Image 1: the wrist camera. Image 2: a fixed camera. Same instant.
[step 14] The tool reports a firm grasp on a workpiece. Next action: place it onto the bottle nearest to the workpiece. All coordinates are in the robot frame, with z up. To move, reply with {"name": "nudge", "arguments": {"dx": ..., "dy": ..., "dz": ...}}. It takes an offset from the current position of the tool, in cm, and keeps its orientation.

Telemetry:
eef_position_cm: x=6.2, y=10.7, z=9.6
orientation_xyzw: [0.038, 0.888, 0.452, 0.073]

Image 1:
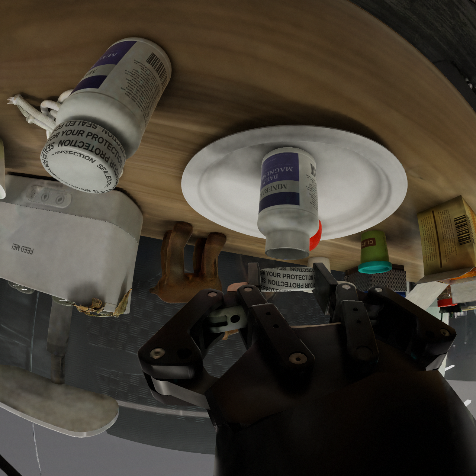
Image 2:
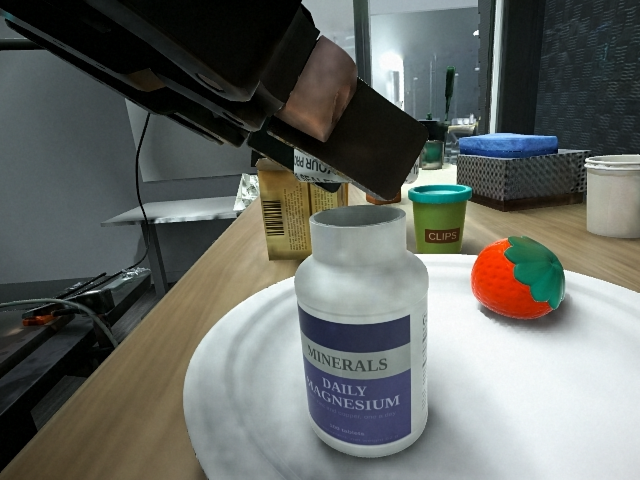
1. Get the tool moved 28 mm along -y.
{"name": "nudge", "arguments": {"dx": 0.0, "dy": -2.8, "dz": 0.0}}

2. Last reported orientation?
[0.038, 0.888, 0.452, 0.073]
